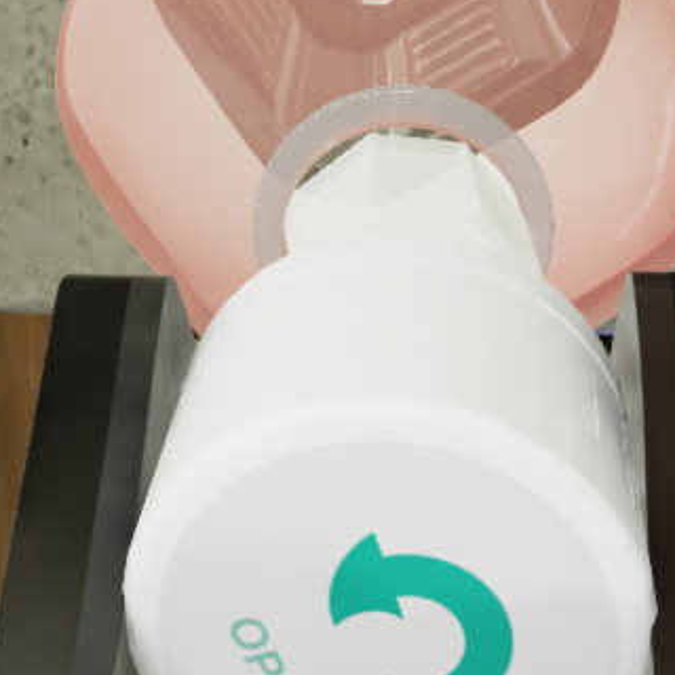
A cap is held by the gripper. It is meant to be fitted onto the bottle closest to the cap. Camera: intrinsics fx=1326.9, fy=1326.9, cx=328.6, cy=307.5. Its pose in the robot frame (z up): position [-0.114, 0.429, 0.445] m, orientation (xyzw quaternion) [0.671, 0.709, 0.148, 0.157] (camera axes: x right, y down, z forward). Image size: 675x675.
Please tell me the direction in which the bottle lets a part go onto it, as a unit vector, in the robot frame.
[0.00, 0.00, -1.00]
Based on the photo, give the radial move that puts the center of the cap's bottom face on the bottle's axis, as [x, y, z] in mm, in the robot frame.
[6.6, 2.2, 0.0]
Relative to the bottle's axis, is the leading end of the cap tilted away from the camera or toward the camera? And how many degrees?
Away, 0.4°
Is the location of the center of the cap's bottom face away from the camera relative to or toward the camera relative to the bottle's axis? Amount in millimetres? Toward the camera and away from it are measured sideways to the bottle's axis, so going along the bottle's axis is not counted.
Toward, 6.8 mm
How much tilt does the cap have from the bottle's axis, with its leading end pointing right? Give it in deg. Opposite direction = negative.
3.8
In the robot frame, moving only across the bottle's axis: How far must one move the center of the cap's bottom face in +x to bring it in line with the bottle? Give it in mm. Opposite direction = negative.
6.6
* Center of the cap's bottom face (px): [401, 435]
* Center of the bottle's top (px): [411, 324]
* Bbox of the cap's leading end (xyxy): [182, 229, 624, 613]
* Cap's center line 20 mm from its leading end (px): [387, 611]
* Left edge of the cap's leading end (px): [183, 440]
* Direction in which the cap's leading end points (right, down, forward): [0.09, -0.42, 0.90]
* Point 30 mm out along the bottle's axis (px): [424, 498]
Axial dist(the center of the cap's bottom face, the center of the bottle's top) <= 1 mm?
No
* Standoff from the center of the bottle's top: 32.2 mm
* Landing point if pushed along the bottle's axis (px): [393, 259]
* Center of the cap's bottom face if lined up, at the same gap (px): [425, 514]
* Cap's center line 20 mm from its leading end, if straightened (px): [410, 612]
